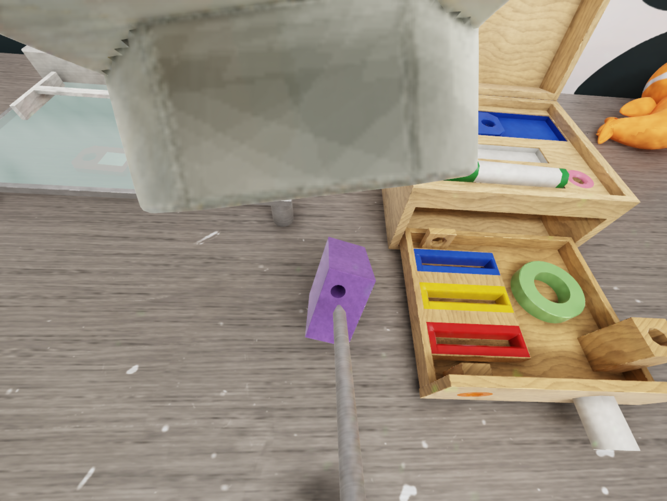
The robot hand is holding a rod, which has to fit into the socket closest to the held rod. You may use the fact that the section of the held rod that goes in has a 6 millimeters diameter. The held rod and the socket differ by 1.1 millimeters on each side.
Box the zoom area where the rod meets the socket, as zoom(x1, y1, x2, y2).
zoom(280, 240, 380, 340)
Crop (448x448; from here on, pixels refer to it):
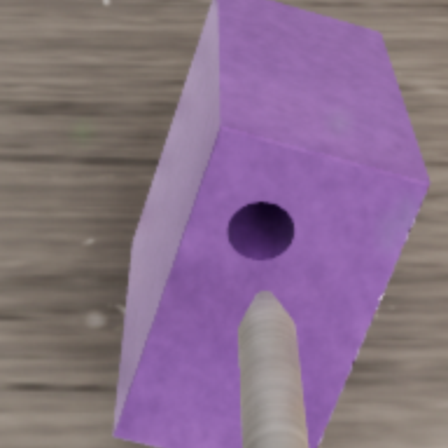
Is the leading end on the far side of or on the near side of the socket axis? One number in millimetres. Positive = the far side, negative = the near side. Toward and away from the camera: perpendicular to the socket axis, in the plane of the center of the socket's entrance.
-3
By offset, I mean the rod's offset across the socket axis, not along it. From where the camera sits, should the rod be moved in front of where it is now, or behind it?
behind
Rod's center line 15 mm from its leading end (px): (271, 389)
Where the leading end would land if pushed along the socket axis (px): (257, 207)
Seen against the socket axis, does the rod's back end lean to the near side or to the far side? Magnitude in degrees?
Far side, 0.5 degrees
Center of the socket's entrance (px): (261, 231)
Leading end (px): (264, 297)
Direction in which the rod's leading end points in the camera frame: [-0.03, -0.40, 0.92]
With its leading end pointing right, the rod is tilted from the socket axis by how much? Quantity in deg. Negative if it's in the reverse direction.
0.0
